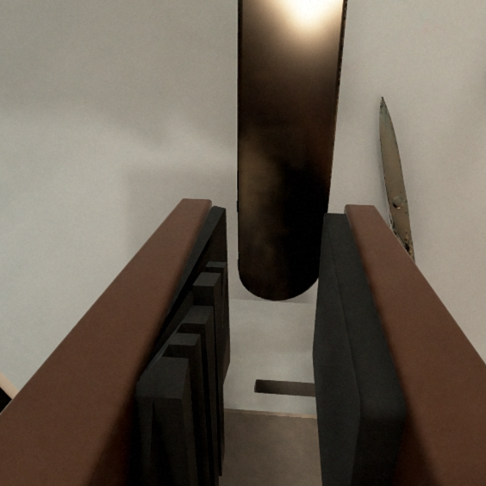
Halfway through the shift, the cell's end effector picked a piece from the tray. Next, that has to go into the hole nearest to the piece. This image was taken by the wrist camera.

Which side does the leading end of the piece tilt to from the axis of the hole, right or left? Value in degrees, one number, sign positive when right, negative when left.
0
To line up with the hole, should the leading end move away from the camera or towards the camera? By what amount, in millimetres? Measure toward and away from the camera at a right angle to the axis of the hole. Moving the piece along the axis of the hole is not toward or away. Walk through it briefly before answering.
Leading end at (278, 296), hole at (295, 388)
Gap along the axis ≈ 17.3 mm
Pushed straight in, it lands at (273, 388)
Its miss has a component of 1.0 px towards the camera
Scale that way ≈ 3.84 px/mm
Offset = 1.0 / 3.84 = 0.3 mm
Final answer: away, 0.3 mm
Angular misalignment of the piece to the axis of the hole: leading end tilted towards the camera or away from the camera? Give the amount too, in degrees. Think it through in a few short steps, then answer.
If it were straight, the piece would be seen about 63° from end-on
It's seen about 49° from end-on
Its rear end leans 63 - 49 = 14° towards the camera, so its leading end points away from the camera
Final answer: away, 14 degrees
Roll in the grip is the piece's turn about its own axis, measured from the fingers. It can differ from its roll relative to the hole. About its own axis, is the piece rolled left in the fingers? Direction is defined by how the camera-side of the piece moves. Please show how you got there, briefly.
Across its leading end, its midline runs from (252, 297) to (304, 294)
Square in the fingers, that would run from (252, 295) to (304, 297)
So it's rolled about 8° right
Final answer: no
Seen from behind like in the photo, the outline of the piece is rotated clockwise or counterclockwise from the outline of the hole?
counterclockwise
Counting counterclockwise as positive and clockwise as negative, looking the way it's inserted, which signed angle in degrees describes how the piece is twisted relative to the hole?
10°
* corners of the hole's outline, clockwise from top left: (255, 378), (336, 384), (338, 398), (253, 392)
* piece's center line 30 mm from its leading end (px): (286, 106)
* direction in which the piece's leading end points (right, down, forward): [-0.03, 0.84, 0.55]
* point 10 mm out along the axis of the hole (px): (299, 337)
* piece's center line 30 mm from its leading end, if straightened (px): (287, 96)
